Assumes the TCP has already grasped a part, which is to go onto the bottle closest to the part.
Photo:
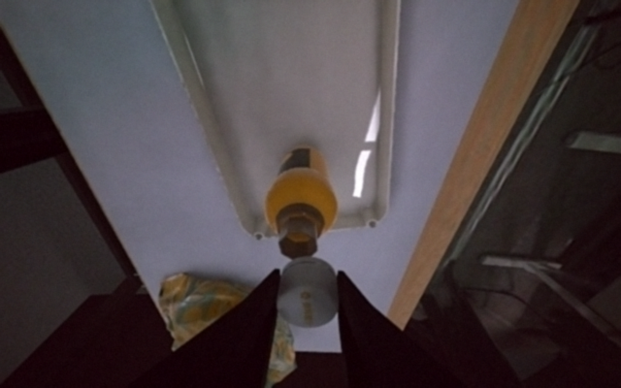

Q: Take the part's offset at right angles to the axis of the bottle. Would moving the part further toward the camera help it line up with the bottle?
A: Yes
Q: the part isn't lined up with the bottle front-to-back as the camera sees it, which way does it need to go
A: forward, toward the camera
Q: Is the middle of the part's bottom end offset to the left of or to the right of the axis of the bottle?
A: right
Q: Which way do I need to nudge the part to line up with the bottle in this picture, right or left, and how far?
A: Left, 7 mm
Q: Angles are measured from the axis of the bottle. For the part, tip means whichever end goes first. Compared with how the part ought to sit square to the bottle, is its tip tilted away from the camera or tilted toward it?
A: Away from the camera
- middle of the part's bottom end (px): x=308, y=277
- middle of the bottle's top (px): x=298, y=246
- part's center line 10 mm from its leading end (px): x=308, y=293
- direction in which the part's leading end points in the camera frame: [0.02, -0.42, 0.91]
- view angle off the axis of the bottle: 45°
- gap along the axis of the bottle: 20 mm
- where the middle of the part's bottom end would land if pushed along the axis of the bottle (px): x=309, y=251
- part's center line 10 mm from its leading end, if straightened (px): x=308, y=294
